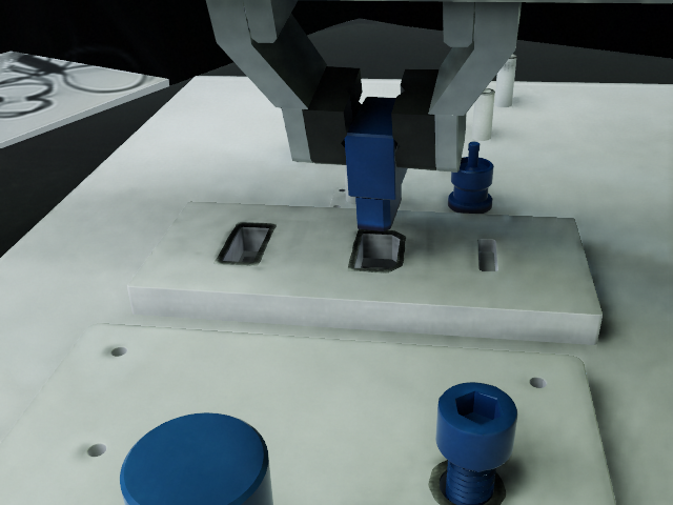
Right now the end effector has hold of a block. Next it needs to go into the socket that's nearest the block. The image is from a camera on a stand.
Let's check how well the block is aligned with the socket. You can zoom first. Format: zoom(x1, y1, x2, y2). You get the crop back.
zoom(280, 60, 530, 310)
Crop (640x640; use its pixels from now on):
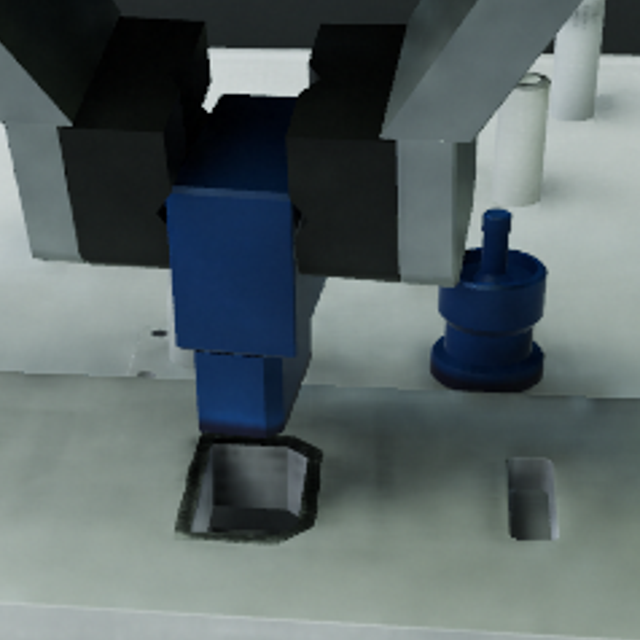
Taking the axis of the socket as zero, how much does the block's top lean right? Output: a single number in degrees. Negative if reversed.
-2
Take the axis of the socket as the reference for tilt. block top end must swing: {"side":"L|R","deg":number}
{"side":"R","deg":2}
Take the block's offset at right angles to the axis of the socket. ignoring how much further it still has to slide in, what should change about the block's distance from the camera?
make it farther
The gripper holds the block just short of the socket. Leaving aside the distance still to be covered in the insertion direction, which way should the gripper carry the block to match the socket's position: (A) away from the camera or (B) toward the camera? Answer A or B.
A
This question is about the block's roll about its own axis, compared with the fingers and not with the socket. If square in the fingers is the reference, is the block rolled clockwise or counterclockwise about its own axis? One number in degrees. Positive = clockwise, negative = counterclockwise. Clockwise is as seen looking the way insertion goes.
1
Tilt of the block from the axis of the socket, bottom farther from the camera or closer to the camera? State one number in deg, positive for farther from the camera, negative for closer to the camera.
6
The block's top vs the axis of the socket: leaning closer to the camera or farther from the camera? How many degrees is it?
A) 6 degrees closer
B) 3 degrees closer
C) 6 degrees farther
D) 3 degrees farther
A
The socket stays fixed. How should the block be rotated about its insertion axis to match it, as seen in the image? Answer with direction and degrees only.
counterclockwise 7 degrees
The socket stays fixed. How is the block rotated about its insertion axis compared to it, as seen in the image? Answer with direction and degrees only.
clockwise 7 degrees
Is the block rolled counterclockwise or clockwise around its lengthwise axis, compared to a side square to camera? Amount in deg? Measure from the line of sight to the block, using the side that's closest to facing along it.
clockwise, 14 degrees
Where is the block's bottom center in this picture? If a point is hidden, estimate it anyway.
x=258, y=390
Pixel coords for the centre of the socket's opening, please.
x=252, y=485
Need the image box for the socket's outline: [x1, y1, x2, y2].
[191, 438, 308, 534]
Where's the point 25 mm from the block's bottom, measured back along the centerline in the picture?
x=249, y=160
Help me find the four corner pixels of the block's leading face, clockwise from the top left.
x=236, y=344, x=314, y=350, x=281, y=439, x=198, y=431
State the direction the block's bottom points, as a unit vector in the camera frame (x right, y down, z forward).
[0.07, 0.81, 0.59]
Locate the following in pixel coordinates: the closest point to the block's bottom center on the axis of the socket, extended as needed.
x=252, y=365
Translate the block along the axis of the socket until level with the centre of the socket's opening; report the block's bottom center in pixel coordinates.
x=257, y=512
